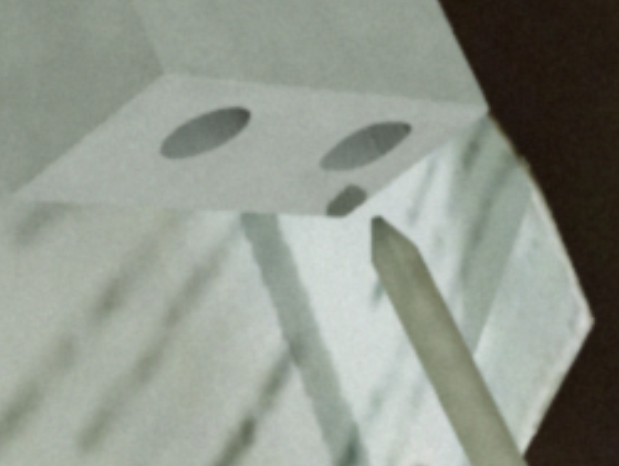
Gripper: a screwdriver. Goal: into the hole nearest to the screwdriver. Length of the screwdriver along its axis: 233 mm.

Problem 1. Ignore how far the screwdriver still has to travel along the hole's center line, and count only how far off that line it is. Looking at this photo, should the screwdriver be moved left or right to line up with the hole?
It should be moved right.
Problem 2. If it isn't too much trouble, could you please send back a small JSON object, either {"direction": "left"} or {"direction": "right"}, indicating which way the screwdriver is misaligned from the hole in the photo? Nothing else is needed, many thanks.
{"direction": "left"}
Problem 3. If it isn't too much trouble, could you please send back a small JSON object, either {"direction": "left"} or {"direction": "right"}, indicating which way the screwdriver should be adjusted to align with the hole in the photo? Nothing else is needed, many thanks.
{"direction": "right"}
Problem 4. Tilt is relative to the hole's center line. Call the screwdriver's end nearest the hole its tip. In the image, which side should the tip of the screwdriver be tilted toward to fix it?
Right
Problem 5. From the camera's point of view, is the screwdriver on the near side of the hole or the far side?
The far side.
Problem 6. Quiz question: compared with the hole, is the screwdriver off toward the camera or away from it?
Away from it
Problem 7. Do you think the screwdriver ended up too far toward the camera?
No
